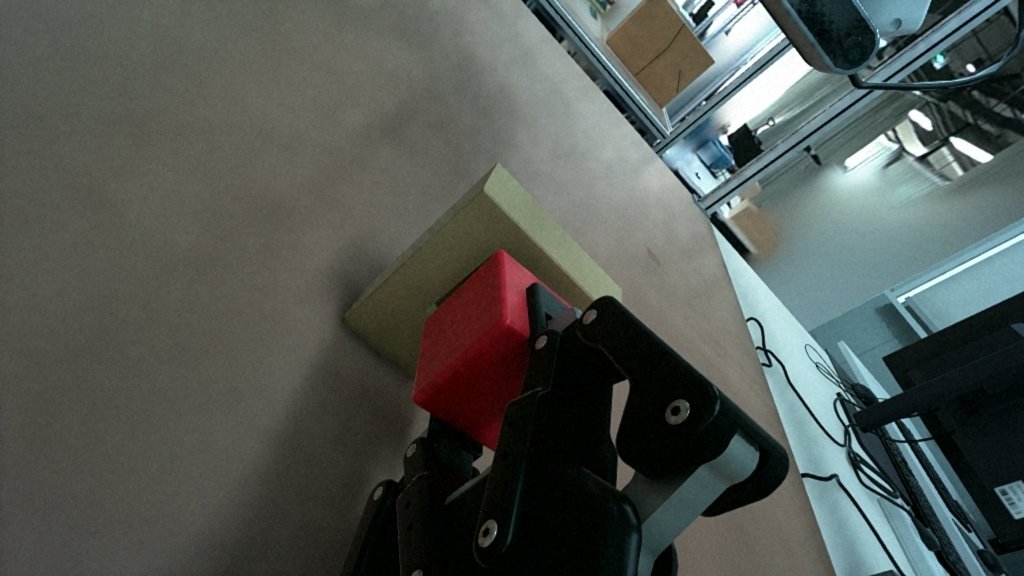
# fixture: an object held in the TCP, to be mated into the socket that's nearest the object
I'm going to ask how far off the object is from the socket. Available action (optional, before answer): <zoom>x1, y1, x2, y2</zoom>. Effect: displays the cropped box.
<zoom>280, 110, 630, 460</zoom>
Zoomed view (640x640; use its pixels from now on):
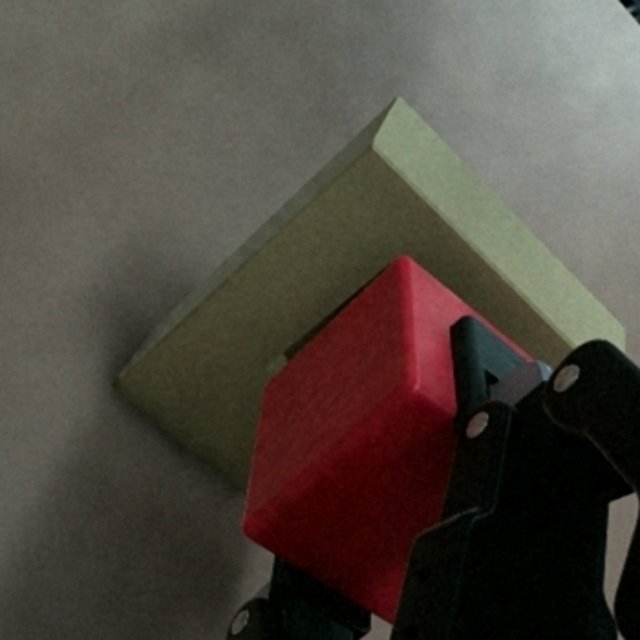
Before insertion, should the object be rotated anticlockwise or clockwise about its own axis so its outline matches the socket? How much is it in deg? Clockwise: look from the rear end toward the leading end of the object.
1° clockwise
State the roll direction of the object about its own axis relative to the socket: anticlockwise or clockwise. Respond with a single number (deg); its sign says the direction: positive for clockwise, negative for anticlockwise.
-1
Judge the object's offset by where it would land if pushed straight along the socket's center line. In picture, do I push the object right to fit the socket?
No
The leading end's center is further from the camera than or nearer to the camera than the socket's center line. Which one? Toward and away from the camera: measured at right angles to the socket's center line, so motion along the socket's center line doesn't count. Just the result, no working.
nearer
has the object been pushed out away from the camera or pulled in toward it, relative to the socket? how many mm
pulled in toward the camera, 16.0 mm
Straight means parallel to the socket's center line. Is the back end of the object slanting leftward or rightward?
It slants rightward.
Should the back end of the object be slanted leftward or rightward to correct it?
It should be slanted leftward.
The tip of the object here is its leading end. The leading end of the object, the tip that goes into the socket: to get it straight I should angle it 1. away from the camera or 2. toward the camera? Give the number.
2
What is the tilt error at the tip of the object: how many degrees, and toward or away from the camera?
3° away from the camera
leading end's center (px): [408, 378]
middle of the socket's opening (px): [398, 381]
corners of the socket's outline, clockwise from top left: [263, 368], [395, 258], [537, 395], [400, 486]
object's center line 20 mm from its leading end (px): [411, 431]
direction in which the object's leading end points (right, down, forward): [-0.05, -0.53, 0.85]
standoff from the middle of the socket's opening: 18.7 mm
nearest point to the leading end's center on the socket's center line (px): [384, 426]
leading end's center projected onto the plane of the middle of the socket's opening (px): [421, 335]
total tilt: 12°
